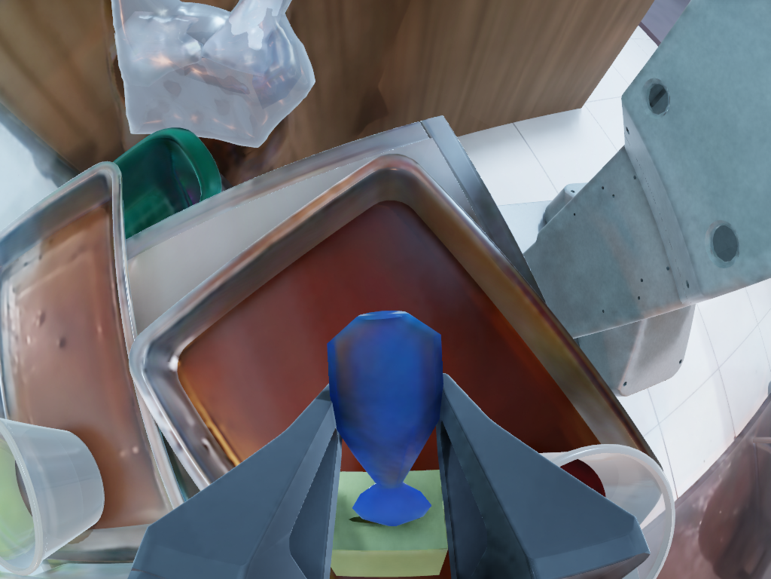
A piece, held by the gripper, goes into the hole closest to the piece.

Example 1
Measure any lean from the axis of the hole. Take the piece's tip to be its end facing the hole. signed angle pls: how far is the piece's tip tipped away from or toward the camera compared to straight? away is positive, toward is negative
+2°
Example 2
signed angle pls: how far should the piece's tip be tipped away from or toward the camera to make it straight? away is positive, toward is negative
-2°
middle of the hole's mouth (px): [385, 518]
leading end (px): [392, 523]
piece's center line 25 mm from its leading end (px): [391, 503]
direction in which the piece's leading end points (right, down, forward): [0.03, 0.84, 0.54]
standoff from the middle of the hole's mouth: 0.10 cm
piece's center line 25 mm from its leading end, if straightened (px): [391, 501]
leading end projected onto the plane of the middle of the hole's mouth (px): [392, 524]
